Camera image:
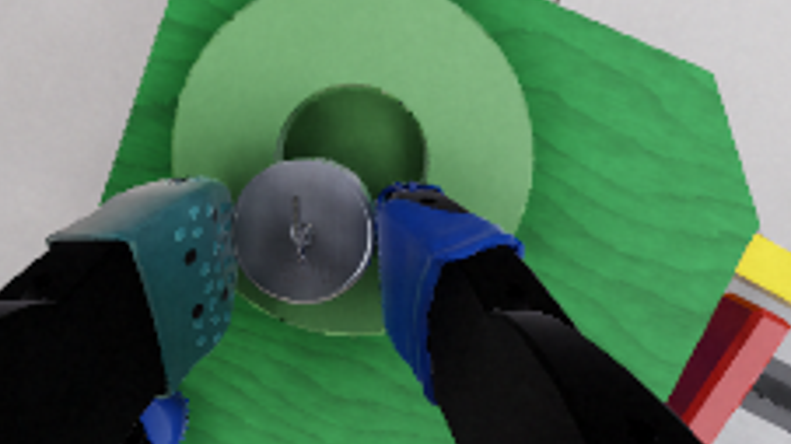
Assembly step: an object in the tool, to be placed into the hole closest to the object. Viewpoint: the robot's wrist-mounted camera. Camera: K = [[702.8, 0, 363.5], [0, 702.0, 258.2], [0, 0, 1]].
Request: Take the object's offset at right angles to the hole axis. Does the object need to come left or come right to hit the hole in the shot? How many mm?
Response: Right, 7.5 mm

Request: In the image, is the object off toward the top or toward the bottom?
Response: Bottom

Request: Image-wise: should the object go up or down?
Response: Up

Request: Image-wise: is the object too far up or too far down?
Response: Too far down
